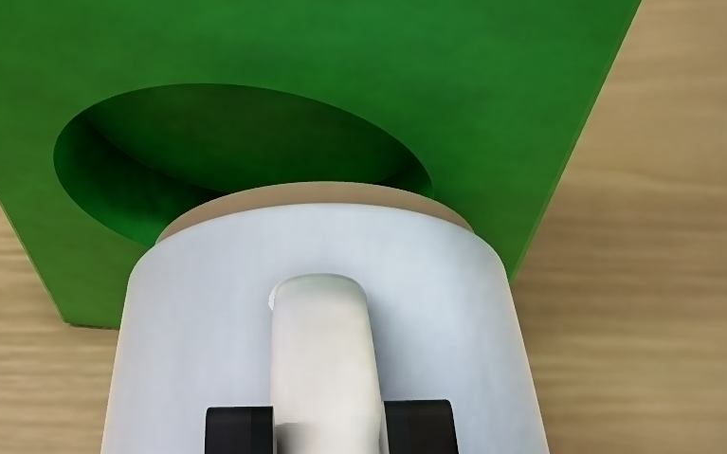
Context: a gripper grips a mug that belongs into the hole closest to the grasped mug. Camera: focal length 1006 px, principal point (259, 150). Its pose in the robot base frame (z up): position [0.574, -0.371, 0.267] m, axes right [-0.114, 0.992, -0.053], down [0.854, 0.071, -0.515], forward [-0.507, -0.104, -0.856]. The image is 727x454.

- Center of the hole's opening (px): (242, 192)
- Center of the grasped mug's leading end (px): (314, 258)
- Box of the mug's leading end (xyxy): [153, 179, 476, 318]
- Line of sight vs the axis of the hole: 62.0°
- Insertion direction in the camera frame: [0.11, -0.85, 0.51]
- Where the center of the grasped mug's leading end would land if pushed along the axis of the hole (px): (318, 211)
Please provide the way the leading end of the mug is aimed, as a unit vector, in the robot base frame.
[-0.99, -0.12, 0.00]
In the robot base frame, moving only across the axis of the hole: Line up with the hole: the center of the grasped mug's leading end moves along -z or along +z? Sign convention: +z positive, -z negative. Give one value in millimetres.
6
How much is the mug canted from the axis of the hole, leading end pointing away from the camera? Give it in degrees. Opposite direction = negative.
0.5
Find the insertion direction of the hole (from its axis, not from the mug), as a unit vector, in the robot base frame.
[-1.00, 0.00, 0.00]
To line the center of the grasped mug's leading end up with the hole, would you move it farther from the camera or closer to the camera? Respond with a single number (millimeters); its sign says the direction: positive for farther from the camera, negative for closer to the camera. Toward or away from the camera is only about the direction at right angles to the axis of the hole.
-5
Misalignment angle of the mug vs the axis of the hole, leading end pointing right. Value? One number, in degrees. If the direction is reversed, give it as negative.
-7.1
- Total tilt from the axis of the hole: 7.1°
